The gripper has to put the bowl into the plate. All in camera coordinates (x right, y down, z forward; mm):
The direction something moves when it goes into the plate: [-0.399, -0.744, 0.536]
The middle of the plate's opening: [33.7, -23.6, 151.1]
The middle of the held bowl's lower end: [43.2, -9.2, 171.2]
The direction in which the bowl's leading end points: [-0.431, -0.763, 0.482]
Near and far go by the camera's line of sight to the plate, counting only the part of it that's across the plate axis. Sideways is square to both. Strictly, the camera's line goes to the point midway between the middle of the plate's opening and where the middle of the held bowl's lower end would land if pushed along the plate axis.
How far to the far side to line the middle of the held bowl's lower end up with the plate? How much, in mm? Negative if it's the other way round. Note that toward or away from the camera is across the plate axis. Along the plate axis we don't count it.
-25.5

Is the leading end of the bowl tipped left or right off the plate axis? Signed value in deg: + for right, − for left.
0

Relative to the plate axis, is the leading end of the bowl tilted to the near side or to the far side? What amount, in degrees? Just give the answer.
4° to the near side
